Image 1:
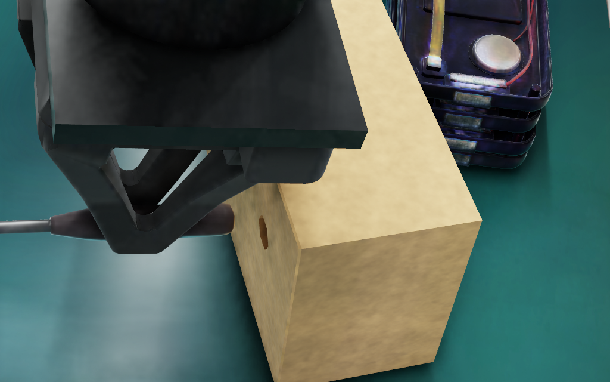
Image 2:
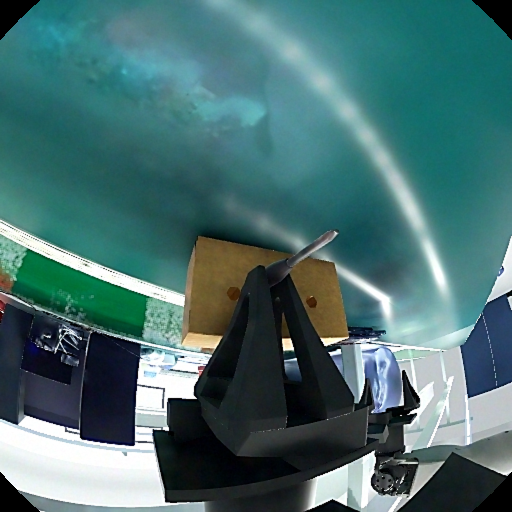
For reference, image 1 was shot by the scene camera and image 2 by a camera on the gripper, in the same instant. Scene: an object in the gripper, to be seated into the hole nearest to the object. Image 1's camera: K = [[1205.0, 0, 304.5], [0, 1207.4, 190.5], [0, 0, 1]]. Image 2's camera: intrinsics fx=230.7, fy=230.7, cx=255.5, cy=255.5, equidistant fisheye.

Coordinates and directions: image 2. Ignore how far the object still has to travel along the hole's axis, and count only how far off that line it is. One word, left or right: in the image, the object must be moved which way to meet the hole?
left
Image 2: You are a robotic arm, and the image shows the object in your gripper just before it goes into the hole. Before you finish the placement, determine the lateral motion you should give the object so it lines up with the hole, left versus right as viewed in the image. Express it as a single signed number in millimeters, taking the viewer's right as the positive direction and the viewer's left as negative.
-6.0 mm
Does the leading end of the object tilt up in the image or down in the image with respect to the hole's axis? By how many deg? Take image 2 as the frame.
Up, 7 deg
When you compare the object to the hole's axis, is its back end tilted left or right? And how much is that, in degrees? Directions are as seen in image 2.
Right, 2 deg
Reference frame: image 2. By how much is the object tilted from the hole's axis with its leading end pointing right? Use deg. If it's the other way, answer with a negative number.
-2
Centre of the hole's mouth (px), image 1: (263, 232)
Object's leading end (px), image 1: (232, 218)
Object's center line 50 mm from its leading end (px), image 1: (61, 225)
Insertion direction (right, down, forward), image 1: [0.96, -0.14, 0.25]
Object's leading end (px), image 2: (246, 291)
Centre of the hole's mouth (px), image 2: (234, 293)
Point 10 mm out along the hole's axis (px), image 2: (239, 288)
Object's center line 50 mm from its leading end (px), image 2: (286, 265)
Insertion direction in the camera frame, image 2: [-0.38, 0.50, 0.78]
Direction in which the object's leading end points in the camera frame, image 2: [-0.41, 0.38, 0.83]
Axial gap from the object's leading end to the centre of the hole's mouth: 8.1 mm
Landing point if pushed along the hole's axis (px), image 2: (242, 295)
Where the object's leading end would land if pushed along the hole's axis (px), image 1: (258, 214)
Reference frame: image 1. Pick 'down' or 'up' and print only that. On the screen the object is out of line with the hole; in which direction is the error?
up
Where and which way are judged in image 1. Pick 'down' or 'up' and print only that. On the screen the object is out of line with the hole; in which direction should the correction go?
down
